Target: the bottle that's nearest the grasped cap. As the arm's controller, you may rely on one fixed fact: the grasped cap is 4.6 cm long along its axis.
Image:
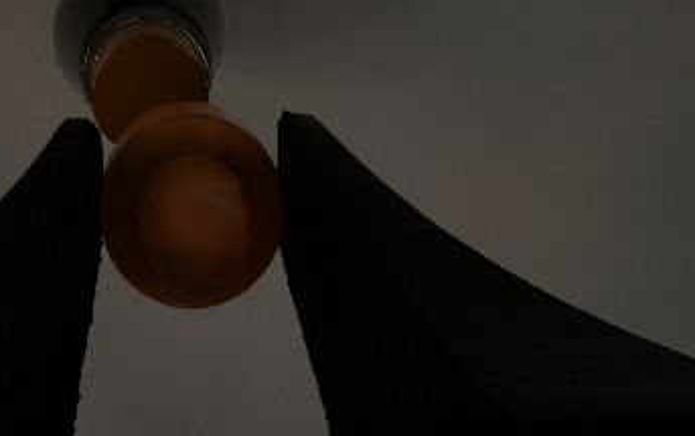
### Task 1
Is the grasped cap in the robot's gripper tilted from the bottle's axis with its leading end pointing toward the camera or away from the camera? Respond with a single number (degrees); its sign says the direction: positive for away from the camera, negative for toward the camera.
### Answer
14.5
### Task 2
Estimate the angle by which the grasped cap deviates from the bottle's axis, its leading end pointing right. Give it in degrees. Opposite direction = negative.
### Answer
1.0
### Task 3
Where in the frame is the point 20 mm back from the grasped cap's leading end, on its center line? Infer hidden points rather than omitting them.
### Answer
(192, 210)
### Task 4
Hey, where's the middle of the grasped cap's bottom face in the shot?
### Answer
(188, 187)
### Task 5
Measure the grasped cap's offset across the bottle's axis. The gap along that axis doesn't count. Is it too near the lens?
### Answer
No
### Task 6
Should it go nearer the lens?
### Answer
Yes
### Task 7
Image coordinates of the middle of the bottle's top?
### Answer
(151, 98)
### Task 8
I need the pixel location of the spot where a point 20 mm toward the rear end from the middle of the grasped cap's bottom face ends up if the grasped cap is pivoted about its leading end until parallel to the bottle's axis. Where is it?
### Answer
(201, 242)
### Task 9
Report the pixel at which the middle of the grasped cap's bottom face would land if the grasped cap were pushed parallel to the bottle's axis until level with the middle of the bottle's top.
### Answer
(178, 145)
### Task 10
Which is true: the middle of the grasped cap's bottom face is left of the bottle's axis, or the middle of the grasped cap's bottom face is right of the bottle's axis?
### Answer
right
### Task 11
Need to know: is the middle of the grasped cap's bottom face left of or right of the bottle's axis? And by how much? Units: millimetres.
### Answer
3.8 mm right
